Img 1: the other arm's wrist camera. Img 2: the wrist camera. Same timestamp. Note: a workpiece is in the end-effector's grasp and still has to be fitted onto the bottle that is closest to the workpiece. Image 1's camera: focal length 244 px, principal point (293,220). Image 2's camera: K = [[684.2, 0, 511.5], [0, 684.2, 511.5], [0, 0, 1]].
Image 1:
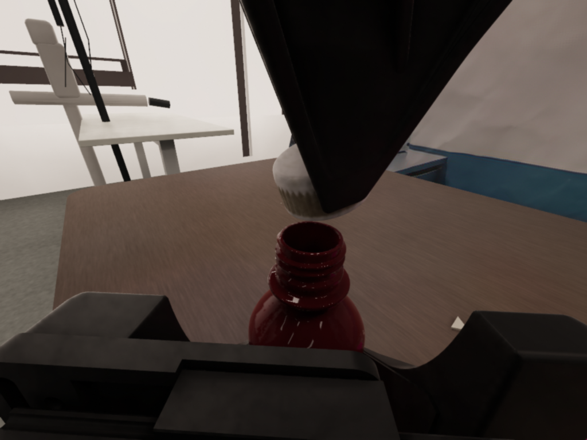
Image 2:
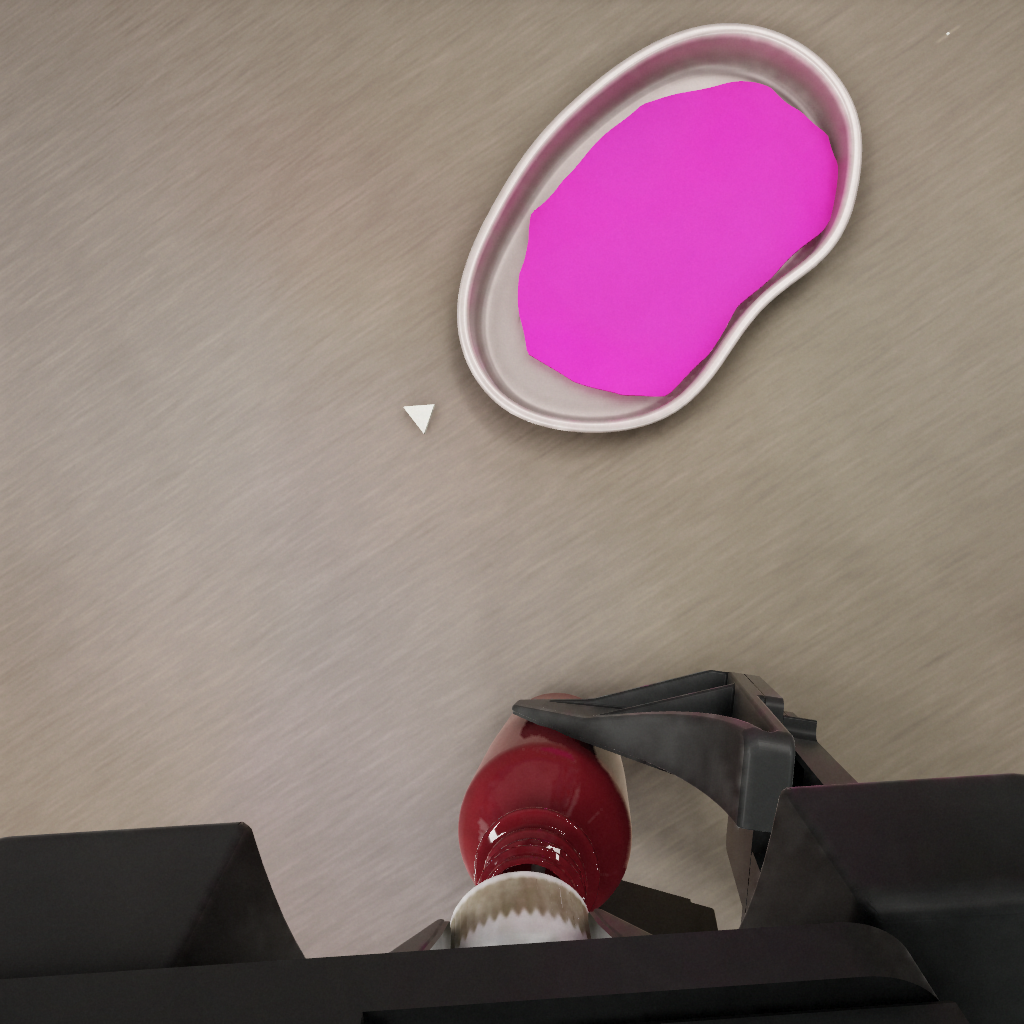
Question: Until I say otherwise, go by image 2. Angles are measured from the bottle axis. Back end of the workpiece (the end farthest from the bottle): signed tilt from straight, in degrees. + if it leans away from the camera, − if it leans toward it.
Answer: 17°

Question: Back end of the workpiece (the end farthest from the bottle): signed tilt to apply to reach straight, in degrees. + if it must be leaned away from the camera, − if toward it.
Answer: -17°

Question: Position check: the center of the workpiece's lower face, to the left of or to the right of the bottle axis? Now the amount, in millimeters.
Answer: left, 1 mm

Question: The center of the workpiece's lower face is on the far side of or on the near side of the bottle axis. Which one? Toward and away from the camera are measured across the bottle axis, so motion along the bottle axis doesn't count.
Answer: near side

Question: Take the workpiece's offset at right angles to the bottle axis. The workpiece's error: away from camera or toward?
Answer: Toward the camera.

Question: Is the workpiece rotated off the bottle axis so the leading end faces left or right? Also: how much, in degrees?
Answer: left, 13°
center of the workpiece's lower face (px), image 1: (326,192)
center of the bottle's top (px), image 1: (311,235)
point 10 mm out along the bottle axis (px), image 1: (312,211)
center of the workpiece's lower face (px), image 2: (520,929)
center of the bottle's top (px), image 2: (529,910)
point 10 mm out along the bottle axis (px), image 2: (524,933)
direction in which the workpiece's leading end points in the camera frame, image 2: [-0.06, -0.25, 0.97]
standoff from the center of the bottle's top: 17 mm
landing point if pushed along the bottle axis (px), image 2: (527,891)
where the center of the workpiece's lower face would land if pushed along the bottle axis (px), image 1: (322,235)

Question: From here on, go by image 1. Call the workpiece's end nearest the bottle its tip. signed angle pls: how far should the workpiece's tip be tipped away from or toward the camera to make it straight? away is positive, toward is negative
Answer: -14°

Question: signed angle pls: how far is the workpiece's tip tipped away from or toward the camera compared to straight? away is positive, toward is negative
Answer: +14°
